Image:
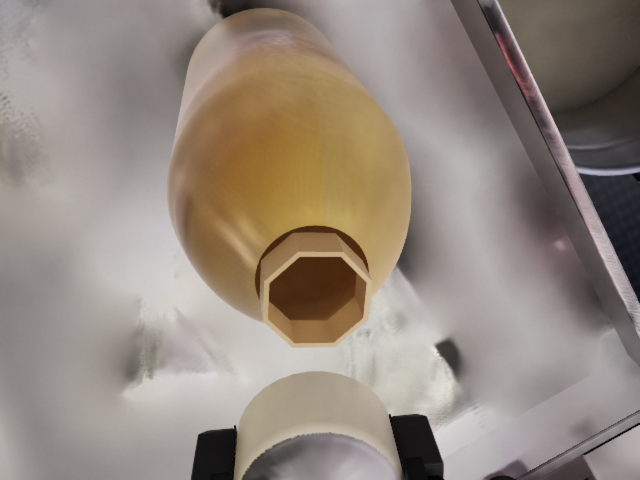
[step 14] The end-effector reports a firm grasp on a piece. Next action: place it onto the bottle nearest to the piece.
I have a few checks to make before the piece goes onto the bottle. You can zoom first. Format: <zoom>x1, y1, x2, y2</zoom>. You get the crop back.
<zoom>110, 150, 440, 480</zoom>
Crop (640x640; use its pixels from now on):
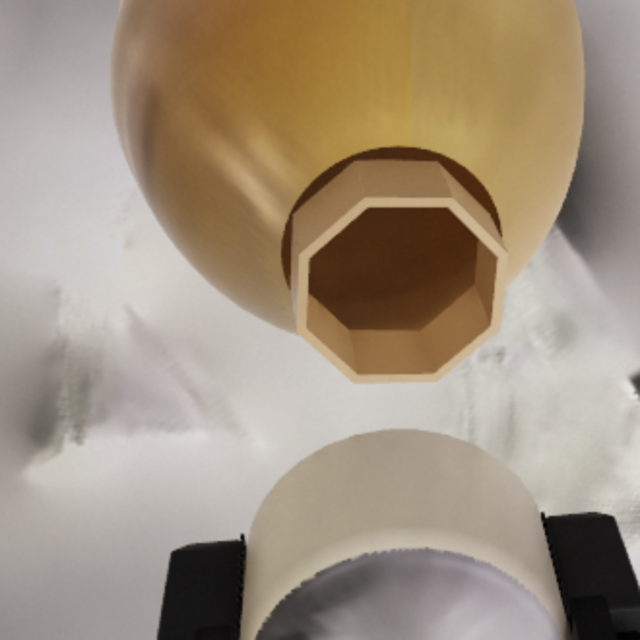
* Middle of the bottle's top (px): [402, 292]
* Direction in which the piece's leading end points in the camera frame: [-0.05, -0.34, 0.94]
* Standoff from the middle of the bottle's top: 34.2 mm
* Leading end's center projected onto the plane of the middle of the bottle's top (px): [365, 404]
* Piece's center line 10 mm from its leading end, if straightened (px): [408, 610]
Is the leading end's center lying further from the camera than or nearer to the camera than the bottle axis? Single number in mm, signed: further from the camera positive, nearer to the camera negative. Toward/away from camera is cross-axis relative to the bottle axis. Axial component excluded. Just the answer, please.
16.4
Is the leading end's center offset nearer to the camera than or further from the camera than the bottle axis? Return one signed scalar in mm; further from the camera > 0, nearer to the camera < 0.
16.4
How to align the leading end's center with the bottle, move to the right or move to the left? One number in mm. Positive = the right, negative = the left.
8.8
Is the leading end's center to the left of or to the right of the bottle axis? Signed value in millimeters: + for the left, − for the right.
8.8
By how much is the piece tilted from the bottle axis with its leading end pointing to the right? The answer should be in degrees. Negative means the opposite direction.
4
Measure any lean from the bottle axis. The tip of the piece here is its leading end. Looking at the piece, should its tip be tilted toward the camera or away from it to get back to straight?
toward
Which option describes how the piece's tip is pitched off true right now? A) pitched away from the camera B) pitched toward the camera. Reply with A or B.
A
